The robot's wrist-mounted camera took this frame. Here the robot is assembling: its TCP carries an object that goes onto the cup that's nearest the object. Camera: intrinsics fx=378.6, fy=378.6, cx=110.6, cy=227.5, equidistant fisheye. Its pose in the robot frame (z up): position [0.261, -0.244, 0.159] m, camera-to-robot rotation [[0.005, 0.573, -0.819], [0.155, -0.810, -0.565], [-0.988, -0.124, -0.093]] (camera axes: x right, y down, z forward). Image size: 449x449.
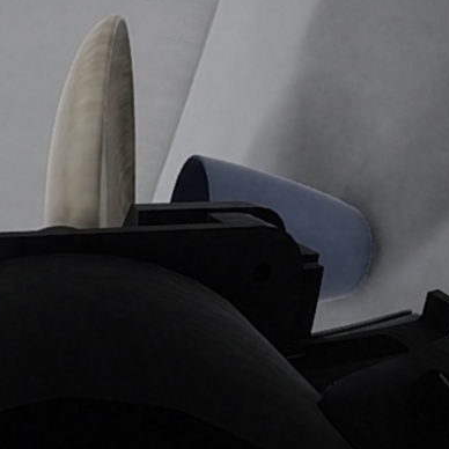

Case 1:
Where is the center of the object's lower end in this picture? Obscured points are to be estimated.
(126, 223)

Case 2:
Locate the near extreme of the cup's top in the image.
(209, 234)

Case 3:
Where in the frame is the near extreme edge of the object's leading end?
(98, 228)

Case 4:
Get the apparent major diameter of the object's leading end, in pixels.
420

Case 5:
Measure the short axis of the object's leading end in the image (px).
36

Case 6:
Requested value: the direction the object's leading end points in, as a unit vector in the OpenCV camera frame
[0.99, 0.03, -0.10]

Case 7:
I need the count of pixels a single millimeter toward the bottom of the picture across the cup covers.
2.0

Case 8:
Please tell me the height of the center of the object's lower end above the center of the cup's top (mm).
28.8

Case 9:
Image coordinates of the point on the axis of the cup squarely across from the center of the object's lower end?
(126, 223)

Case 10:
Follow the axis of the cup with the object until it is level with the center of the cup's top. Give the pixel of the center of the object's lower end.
(183, 230)

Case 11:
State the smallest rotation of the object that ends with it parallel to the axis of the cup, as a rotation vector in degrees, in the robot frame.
[-11, 6, 0]

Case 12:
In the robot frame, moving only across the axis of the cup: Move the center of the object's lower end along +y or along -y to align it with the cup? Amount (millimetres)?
0.1 mm -y

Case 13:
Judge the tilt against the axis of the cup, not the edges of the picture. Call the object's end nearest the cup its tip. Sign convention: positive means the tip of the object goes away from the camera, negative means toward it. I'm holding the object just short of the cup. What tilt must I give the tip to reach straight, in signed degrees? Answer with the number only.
11

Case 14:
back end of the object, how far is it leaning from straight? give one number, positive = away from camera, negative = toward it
+11°

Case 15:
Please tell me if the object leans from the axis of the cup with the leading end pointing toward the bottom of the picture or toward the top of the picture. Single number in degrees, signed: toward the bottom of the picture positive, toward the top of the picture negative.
-6

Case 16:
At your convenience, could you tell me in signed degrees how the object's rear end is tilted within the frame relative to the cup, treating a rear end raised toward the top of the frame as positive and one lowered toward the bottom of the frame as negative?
-6°

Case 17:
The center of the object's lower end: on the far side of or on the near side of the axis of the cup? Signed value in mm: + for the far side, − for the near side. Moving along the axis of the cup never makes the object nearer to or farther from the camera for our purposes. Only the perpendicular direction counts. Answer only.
-0.2
